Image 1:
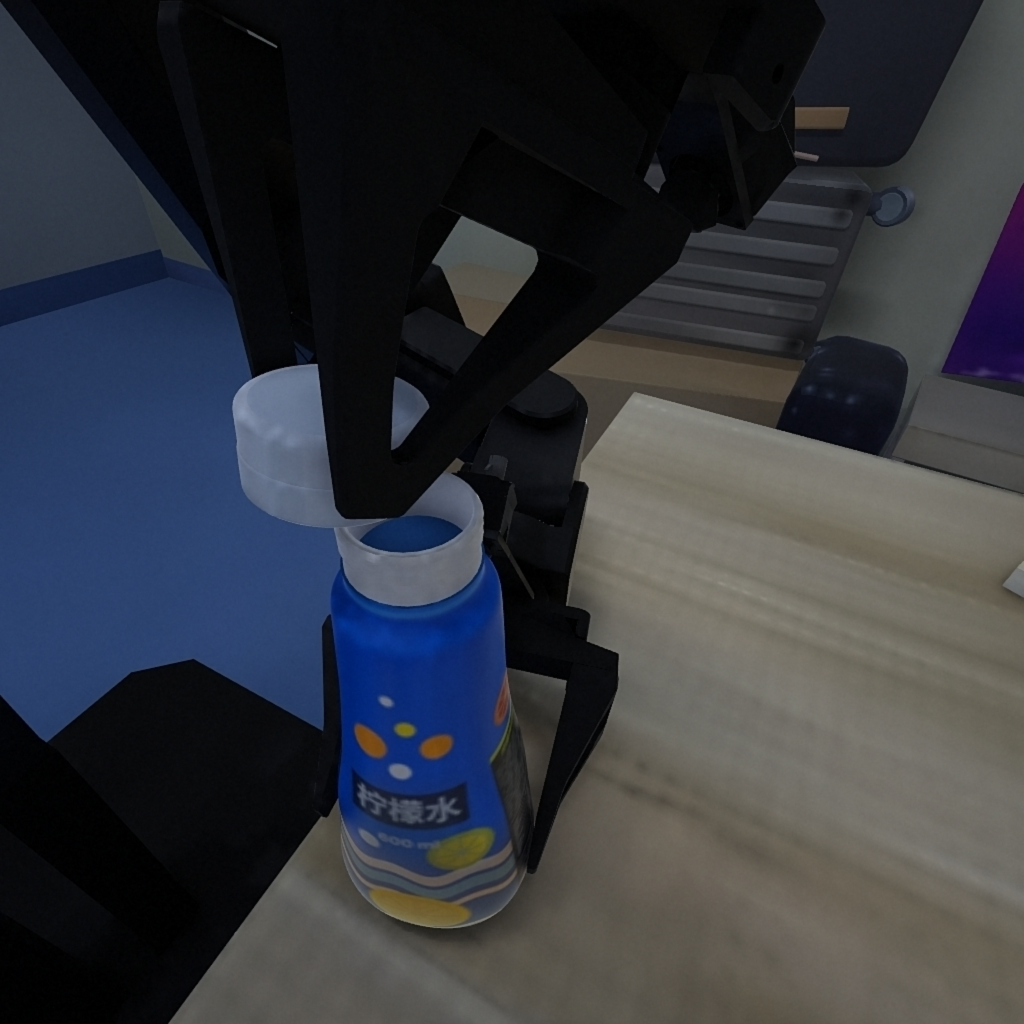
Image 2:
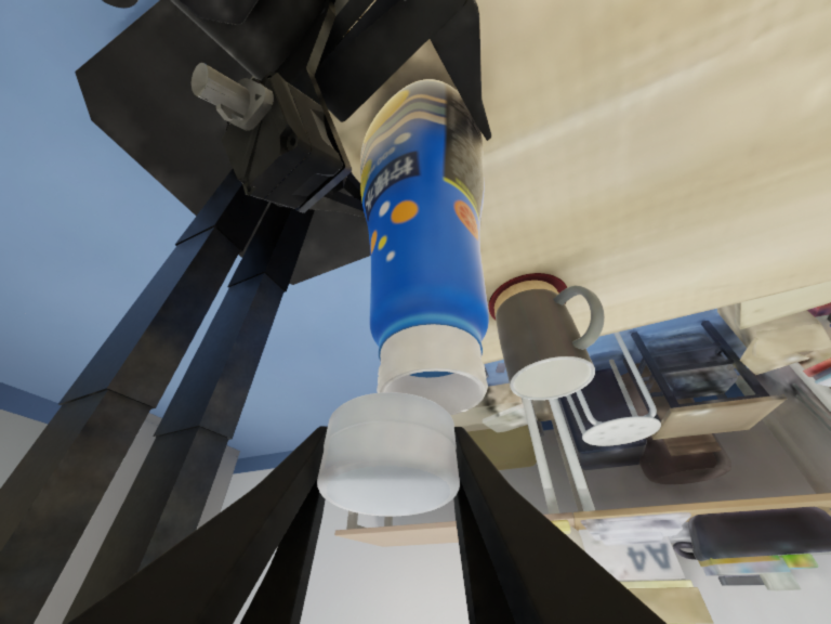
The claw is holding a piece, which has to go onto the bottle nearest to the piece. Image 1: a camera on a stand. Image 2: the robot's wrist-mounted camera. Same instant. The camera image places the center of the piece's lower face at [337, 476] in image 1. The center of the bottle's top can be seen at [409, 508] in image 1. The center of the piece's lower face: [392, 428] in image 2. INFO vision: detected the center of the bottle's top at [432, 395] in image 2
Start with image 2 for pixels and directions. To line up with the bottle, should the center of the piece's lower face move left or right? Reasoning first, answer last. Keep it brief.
Leading end at [392, 428], bottle at [432, 395]
Gap along the axis ≈ 6.0 mm
Pushed straight on, it lands at [392, 410]
Its miss has a component of 39.7 px left
Scale that way ≈ 3.02 px/mm
Offset = 39.7 / 3.02 = 13.1 mm
=> Right
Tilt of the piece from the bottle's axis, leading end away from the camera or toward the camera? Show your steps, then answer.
Leading end at [392, 428]
20 mm back along its center line: [388, 493]
If it were straight, that would be at [389, 496]
The difference has a component of 2.4 px toward the camera
At about 0.83 px/mm, that's 2.4 / 0.83 = 2.9 mm
Its tail end leans asin(2.9 / 20) = 8° that way, so its leading end points away from the camera
=> Away
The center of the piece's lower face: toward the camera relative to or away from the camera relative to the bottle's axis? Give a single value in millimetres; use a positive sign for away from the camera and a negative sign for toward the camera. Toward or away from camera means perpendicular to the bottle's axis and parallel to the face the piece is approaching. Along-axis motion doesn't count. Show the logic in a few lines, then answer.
Image 2: leading end at [392, 428], bottle at [432, 395]
Image 1: leading end at [337, 476], bottle at [409, 508]
Let g be the gap along the axis, d the offset away from image 2's camera, and s the offset to the right in image 2
s ≈ -13.1 mm
In image 2 it looks 9.9 mm out along the axis: 0.9 g + 0.44 d + 0.03 s = 9.9
In image 1 it looks -15.8 mm across the axis (right is positive): -0.89 d + 0.46 s = -15.8
Solving: g = 6.1 mm, d = 11.0 mm
=> 11.0
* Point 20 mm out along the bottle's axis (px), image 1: [402, 436]
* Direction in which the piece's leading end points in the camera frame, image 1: [-0.15, 0.82, 0.56]
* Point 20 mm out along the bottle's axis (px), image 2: [435, 462]
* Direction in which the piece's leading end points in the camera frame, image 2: [-0.01, -0.65, 0.76]
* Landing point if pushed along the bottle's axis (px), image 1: [341, 496]
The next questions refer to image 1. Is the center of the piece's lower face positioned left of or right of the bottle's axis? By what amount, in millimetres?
Left, 15.3 mm
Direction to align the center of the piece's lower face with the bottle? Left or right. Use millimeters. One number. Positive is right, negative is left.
15.3
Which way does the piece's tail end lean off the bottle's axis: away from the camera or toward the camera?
Away
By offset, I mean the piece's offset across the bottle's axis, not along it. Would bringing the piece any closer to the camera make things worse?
No
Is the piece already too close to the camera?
No
